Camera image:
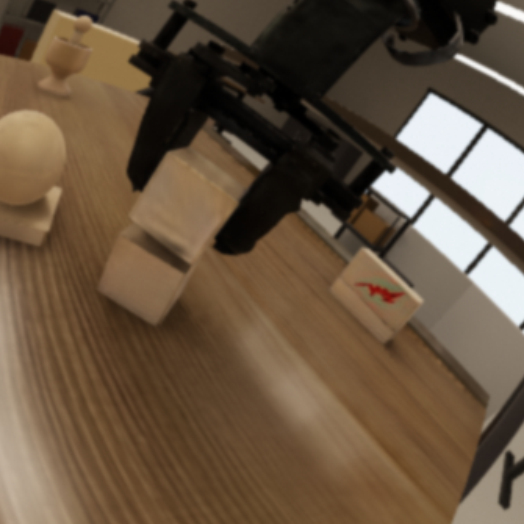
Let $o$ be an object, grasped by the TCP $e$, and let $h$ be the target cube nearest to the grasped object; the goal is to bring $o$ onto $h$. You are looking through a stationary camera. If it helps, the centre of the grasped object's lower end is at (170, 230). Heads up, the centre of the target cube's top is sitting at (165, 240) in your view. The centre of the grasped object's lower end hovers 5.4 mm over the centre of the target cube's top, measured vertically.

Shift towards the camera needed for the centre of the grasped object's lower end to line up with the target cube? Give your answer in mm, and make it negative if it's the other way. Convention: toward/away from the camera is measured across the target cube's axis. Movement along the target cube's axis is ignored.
-0.5
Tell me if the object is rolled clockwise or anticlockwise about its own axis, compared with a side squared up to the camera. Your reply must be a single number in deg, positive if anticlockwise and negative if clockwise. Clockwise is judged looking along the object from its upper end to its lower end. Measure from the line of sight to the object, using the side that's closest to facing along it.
-7
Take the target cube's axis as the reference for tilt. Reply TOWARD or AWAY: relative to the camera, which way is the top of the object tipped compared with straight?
AWAY
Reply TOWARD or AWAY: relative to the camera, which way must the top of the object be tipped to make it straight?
TOWARD
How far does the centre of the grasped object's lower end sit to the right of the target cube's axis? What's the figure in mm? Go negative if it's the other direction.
0.2
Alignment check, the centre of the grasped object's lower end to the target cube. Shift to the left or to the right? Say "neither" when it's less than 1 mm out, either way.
neither
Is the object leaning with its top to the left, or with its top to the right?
Top to the right
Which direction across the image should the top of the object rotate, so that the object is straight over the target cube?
Left
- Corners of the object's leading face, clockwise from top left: (123, 216), (154, 200), (210, 241), (192, 267)
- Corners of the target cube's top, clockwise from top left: (118, 233), (149, 212), (206, 246), (185, 274)
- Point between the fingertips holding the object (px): (183, 212)
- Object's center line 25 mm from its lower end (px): (206, 178)
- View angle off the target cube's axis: 62 degrees
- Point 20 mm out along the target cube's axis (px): (186, 198)
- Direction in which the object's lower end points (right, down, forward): [-0.63, 0.71, 0.31]
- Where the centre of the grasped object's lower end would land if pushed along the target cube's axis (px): (165, 240)
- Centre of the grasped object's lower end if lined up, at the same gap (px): (170, 229)
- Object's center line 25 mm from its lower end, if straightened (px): (199, 175)
